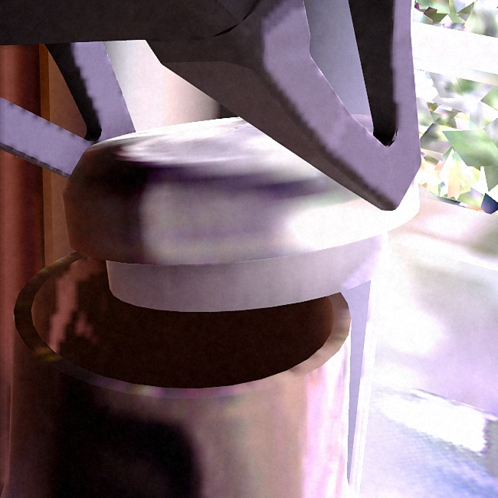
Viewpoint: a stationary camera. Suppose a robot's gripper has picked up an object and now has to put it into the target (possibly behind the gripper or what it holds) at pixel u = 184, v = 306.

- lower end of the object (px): (249, 269)
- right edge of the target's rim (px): (335, 313)
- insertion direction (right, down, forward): [-0.07, 0.90, 0.43]
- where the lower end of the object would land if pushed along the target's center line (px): (247, 309)
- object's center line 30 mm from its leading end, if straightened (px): (256, 151)
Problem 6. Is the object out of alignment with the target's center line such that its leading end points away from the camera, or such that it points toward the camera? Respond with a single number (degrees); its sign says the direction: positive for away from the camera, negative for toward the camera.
-13
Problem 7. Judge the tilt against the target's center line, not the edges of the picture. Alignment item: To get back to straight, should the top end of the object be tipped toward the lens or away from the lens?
The top end should be tipped 13° toward the lens.
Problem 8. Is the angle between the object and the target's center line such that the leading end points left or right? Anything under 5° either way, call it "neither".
right
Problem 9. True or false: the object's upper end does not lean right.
true
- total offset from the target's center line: 15.0 mm
